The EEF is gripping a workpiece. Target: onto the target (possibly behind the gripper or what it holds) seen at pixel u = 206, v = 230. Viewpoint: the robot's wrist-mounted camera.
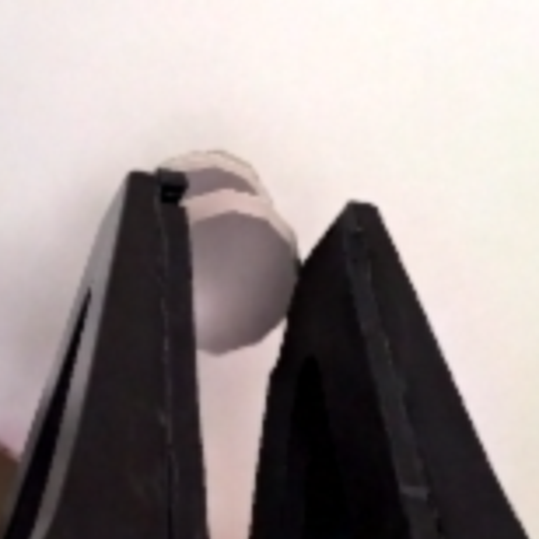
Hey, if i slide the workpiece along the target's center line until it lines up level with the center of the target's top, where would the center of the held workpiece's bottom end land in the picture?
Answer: (208, 229)
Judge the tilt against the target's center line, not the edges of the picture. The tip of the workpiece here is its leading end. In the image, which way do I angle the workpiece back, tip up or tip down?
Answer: Tip down
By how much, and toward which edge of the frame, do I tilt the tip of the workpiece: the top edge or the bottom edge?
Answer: 9.5° toward the bottom edge
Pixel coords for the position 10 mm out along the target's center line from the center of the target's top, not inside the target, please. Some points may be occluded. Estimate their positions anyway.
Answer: (211, 248)
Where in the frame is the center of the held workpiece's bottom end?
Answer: (218, 264)
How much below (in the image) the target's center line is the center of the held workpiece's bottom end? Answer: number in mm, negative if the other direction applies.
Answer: 0
